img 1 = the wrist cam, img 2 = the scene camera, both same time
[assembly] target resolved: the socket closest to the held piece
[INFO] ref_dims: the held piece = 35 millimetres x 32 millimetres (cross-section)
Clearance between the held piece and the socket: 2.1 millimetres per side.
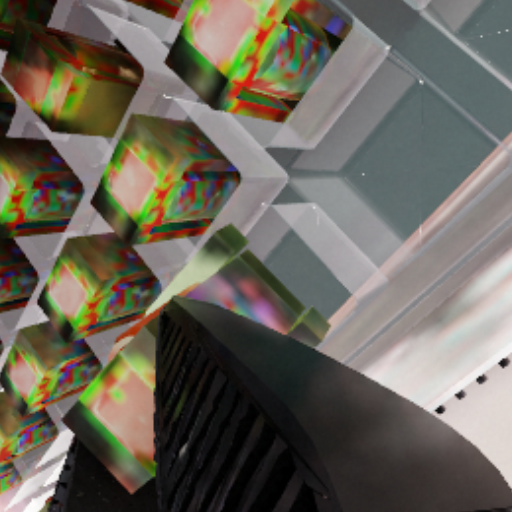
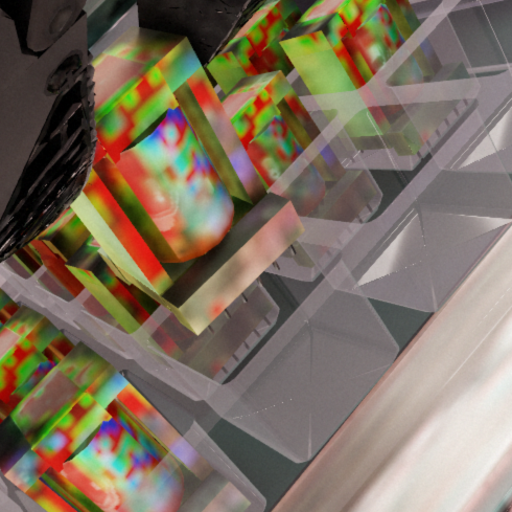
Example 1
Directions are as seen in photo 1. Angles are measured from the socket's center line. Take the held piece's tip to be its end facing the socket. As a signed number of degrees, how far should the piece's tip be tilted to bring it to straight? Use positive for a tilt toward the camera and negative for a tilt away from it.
+6°
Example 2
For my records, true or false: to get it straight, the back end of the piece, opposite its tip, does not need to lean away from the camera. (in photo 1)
False
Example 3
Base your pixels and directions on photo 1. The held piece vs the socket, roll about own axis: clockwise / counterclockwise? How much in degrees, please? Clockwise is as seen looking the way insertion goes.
Clockwise, 4 degrees
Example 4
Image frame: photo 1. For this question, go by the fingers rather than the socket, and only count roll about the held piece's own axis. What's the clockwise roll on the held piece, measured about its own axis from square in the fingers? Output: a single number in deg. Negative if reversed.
5
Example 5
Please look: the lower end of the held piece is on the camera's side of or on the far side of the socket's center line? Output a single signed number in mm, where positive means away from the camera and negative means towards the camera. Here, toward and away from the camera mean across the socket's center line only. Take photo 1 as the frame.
0
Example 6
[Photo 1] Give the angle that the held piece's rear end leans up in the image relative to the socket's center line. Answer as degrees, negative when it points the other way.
-12
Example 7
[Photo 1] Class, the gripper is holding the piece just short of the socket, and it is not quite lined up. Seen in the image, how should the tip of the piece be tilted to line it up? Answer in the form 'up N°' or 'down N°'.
down 12°
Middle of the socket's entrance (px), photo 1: (267, 297)
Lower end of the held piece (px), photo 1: (248, 304)
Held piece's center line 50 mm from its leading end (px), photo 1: (143, 410)
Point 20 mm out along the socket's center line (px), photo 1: (227, 313)
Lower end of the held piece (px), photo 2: (213, 269)
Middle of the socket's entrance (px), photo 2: (236, 301)
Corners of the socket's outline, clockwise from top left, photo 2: (246, 233), (347, 251), (225, 388), (143, 343)
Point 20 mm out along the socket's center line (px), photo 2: (188, 241)
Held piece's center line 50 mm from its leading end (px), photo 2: (102, 95)
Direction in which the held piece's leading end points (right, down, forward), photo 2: [0.49, 0.59, 0.64]
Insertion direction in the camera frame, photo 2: [0.61, 0.65, 0.45]
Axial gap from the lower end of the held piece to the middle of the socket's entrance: 11 mm
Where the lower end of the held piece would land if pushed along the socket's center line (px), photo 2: (238, 300)
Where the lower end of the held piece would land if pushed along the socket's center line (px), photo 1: (268, 296)
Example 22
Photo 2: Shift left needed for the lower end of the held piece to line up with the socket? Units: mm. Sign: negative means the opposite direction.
0
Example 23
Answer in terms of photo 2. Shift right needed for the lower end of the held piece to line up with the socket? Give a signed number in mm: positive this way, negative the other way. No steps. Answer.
0
